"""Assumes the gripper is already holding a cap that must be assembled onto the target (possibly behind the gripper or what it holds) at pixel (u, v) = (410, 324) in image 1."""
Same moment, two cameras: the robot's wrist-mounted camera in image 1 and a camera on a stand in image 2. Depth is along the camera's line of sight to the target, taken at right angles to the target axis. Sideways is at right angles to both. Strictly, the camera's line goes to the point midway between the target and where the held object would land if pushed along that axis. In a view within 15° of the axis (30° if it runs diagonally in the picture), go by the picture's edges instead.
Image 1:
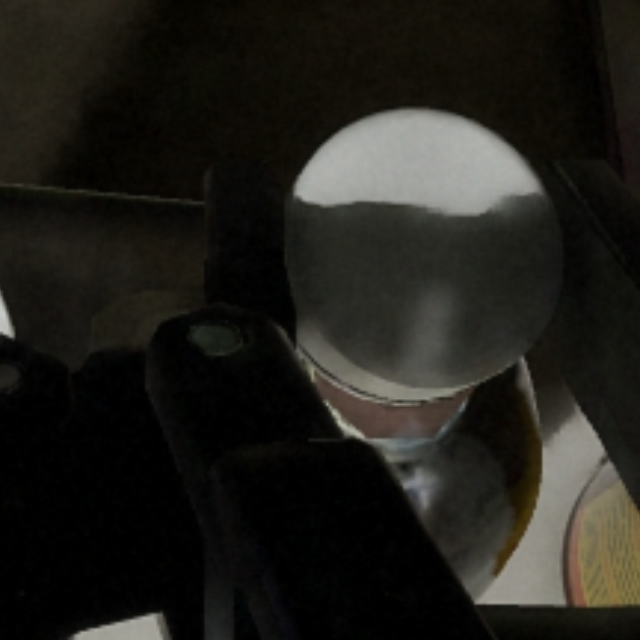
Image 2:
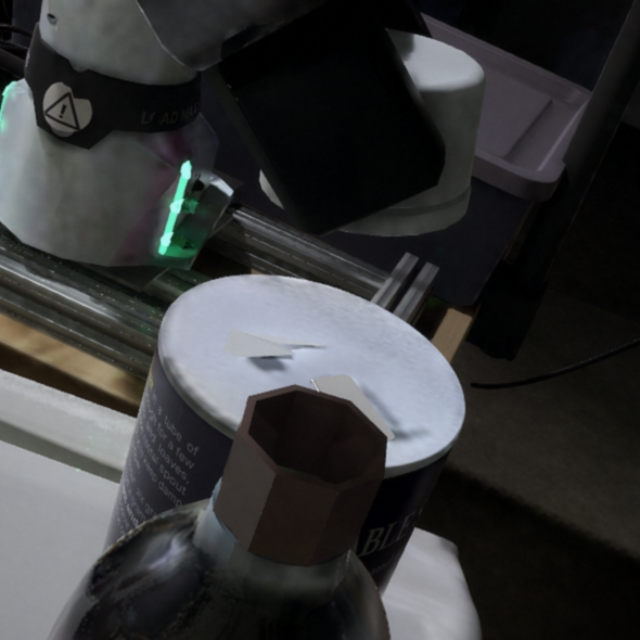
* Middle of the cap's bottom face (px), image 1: [395, 268]
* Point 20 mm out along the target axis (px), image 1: [435, 277]
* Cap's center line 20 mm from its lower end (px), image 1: [428, 243]
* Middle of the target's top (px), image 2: [316, 434]
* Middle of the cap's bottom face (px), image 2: [365, 190]
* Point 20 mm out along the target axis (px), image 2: [354, 334]
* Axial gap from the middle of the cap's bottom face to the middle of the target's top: 38.9 mm
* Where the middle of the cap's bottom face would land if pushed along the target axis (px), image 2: [292, 393]
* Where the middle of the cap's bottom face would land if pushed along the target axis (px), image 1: [351, 361]
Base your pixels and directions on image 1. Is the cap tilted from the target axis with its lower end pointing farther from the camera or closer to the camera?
Farther
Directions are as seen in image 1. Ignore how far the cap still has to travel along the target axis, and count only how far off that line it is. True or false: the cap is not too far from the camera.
True
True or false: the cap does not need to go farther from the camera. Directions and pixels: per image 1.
False
